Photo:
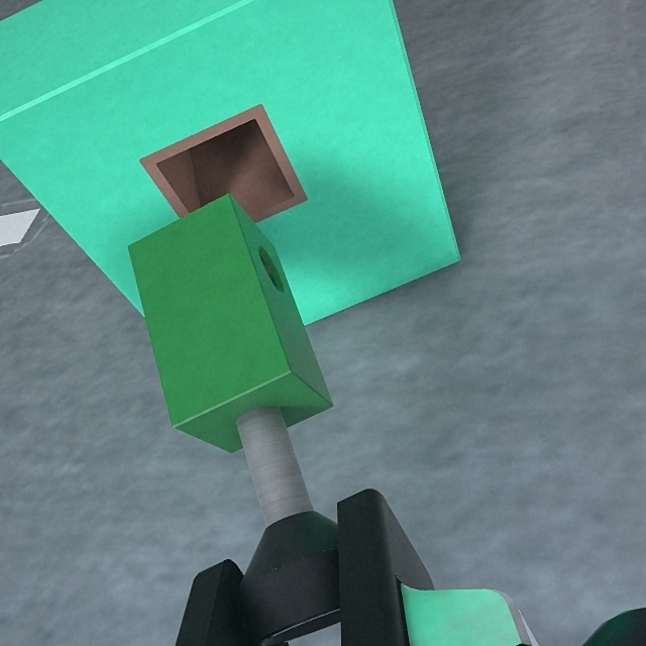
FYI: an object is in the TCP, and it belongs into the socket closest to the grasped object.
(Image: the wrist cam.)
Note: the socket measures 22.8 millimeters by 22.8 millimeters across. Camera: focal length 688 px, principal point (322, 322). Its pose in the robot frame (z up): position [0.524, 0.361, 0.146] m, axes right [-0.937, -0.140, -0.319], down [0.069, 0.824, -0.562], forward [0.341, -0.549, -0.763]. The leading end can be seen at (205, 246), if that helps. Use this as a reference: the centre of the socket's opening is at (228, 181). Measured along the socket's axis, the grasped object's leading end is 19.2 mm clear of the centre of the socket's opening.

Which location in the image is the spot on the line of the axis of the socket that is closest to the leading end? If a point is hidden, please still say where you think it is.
(242, 239)
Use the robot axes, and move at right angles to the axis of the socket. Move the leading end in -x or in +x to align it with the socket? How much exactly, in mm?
-x, 6.7 mm
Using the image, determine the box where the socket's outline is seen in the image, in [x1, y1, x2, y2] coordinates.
[155, 118, 294, 236]
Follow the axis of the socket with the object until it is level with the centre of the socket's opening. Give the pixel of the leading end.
(193, 187)
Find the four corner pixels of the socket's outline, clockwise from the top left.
(155, 163), (255, 118), (294, 196), (205, 236)
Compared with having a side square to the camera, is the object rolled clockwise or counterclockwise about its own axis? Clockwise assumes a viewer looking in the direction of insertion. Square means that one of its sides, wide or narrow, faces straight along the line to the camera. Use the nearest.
counterclockwise
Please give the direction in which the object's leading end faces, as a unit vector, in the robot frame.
[0.40, -0.89, 0.22]
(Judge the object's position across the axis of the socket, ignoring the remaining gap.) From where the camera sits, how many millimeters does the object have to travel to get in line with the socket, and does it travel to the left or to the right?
7.6 mm, to the right
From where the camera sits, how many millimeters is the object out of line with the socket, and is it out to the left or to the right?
7.6 mm, to the left
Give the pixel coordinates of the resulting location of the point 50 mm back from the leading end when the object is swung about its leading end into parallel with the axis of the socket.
(246, 463)
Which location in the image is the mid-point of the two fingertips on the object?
(316, 575)
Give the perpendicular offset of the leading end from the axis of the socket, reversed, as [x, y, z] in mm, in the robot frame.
[-6.7, -2.8, -2.3]
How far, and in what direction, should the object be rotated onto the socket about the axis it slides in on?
4 degrees clockwise
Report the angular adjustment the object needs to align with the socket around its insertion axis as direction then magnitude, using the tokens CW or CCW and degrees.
CW 4
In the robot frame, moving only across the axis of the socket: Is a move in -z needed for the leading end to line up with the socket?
yes
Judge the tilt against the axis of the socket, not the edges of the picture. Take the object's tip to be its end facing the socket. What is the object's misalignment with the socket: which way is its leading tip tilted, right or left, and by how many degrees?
Left, 5 degrees
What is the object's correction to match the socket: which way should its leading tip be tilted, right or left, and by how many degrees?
Right, 5 degrees
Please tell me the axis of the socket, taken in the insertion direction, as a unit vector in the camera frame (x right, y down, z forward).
[-0.24, -0.73, 0.64]
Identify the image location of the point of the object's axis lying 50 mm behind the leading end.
(278, 481)
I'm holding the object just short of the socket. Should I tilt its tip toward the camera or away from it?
Away from the camera.
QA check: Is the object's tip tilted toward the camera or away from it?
The tip is tilted 12° toward the camera.
